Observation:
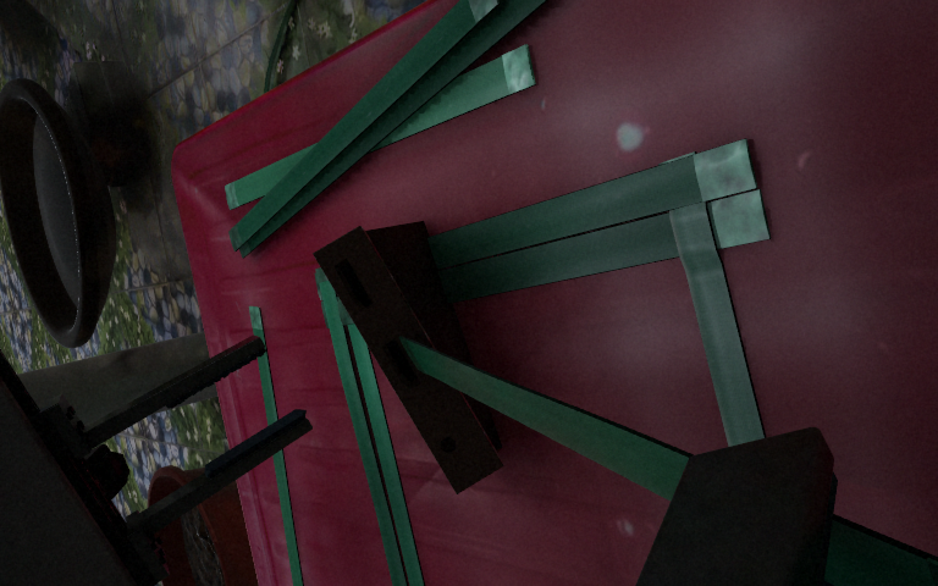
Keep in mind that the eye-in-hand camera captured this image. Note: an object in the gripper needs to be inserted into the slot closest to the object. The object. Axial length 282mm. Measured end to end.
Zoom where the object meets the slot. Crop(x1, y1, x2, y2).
crop(340, 300, 470, 430)
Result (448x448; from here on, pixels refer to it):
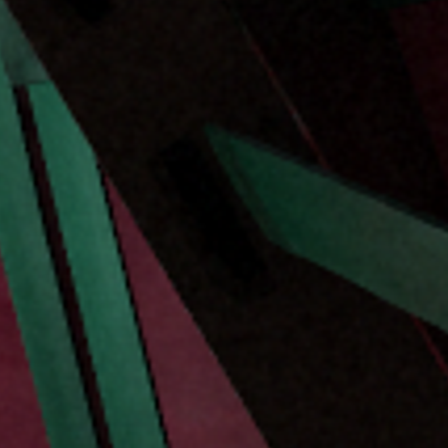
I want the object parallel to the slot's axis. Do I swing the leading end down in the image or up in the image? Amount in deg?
down, 2 deg
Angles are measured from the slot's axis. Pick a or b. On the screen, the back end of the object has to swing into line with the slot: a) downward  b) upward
b
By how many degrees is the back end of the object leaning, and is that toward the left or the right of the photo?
14°, toward the right.
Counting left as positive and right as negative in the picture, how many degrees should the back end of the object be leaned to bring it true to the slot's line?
14°
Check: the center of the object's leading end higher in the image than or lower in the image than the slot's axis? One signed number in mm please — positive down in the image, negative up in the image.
-5.0
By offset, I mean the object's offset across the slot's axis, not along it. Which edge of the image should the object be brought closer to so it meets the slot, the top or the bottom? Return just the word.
bottom
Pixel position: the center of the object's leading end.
[238, 183]
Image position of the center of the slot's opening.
[209, 225]
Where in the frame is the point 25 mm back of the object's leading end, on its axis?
[291, 209]
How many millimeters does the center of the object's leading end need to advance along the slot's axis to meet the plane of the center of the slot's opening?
Can't tell exactly when looking along the axis: probably 0 to 24 mm. A side view would settle it.
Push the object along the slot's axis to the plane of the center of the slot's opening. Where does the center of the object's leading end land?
[238, 182]
